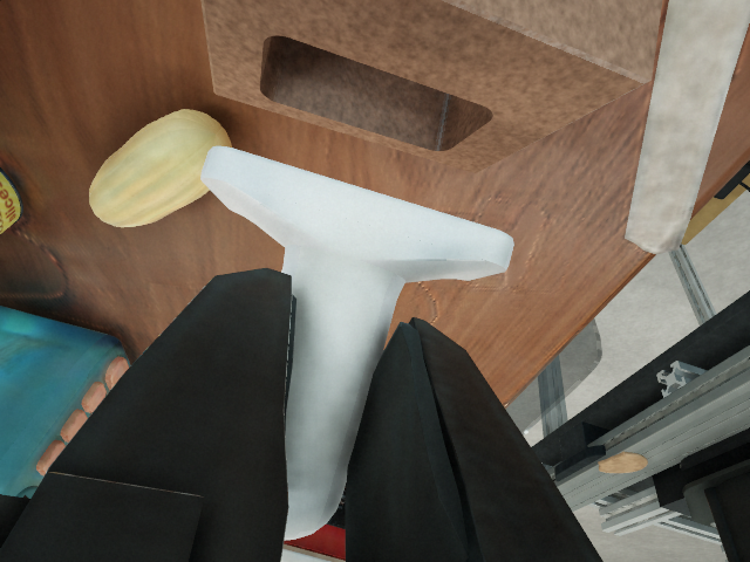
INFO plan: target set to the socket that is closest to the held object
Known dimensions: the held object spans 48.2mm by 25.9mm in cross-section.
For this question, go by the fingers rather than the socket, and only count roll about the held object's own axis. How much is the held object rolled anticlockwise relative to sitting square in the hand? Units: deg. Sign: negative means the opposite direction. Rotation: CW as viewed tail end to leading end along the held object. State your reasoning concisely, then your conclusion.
Across its leading end, its midline runs from (224, 167) to (493, 248)
Square in the fingers, that would run from (220, 157) to (481, 252)
So it's rolled about 12° anticlockwise
=> 12
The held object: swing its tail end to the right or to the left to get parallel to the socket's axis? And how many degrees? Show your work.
Leading end at (362, 208)
30 mm back along its center line: (312, 379)
If it were straight, that would be at (328, 383)
The difference has a component of 16.4 px to the left
At about 6.06 px/mm, that's 16.4 / 6.06 = 2.7 mm
Its tail end leans asin(2.7 / 30) = 5° that way, so its leading end points to the right
=> 5 degrees right
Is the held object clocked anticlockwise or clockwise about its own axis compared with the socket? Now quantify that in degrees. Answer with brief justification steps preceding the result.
Across its leading end, its midline runs from (224, 167) to (493, 248)
Matched to the socket, that would run from (220, 158) to (482, 251)
So it's rolled about 11° anticlockwise
=> 11 degrees anticlockwise
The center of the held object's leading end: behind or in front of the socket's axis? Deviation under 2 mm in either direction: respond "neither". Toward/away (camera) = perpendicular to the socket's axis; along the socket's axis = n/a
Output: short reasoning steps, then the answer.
Leading end at (362, 208), socket at (372, 104)
Gap along the axis ≈ 32.8 mm
Pushed straight in, it lands at (396, 31)
Its miss has a component of 74.5 px toward the viewer
Scale that way ≈ 2.59 px/mm
Offset = 74.5 / 2.59 = 28.8 mm
=> In front
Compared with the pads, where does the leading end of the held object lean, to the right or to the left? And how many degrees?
1 degree left
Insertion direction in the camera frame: [0.18, -0.98, 0.09]
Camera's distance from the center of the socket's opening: 11.6 cm
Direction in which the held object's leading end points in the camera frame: [0.27, -0.96, 0.10]
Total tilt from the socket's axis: 5 degrees
